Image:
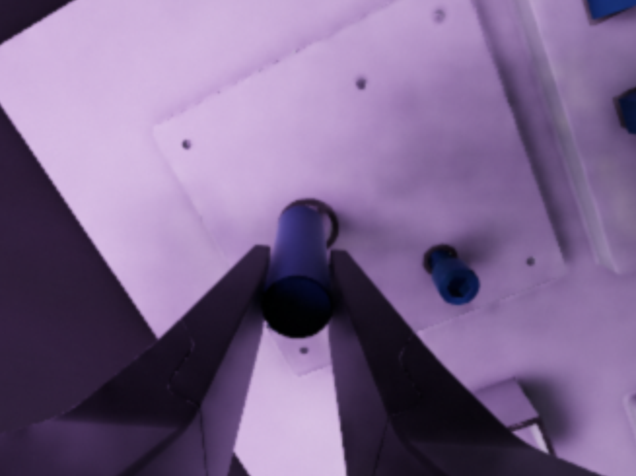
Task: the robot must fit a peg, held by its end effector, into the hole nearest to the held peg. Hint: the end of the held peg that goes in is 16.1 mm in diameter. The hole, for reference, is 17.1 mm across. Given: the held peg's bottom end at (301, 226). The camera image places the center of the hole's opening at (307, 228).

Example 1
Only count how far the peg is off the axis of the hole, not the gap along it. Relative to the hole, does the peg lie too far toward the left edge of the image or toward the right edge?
It lies too far toward the left edge.

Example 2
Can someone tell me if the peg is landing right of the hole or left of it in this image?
It's landing left of it.
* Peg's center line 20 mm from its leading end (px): (300, 251)
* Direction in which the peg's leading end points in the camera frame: [0.01, -0.26, 0.96]
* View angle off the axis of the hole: 21.7 degrees
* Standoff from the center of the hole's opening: 2 mm
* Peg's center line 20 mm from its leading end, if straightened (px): (298, 251)
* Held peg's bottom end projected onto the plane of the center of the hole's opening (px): (301, 224)
